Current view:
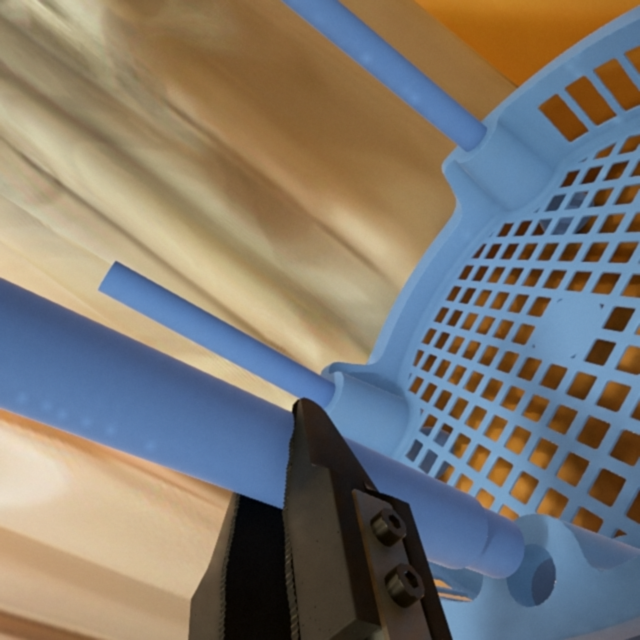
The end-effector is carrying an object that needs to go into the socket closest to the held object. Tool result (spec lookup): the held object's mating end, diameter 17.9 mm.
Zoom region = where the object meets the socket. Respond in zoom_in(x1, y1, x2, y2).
zoom_in(360, 400, 600, 640)
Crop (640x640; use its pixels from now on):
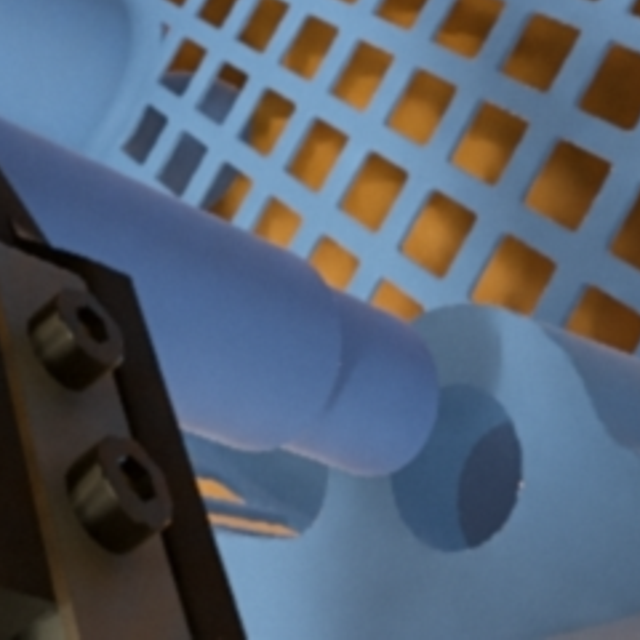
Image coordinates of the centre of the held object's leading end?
(374, 393)
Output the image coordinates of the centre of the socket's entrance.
(453, 465)
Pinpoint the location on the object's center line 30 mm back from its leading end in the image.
(198, 321)
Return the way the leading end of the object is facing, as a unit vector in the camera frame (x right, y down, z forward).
[0.77, 0.45, 0.45]
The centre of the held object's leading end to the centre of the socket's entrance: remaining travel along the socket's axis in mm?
16.4 mm
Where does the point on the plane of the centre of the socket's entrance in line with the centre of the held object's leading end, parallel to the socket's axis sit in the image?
(472, 441)
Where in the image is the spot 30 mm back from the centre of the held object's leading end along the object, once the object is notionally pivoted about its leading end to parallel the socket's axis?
(180, 295)
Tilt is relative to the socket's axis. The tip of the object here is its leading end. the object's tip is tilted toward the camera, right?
no
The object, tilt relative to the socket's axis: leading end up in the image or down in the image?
Up
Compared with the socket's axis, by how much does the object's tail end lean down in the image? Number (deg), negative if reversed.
3
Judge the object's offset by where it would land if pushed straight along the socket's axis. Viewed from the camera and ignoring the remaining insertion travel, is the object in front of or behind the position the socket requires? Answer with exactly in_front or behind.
in_front
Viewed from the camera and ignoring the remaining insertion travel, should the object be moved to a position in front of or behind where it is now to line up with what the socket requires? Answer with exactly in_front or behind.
behind
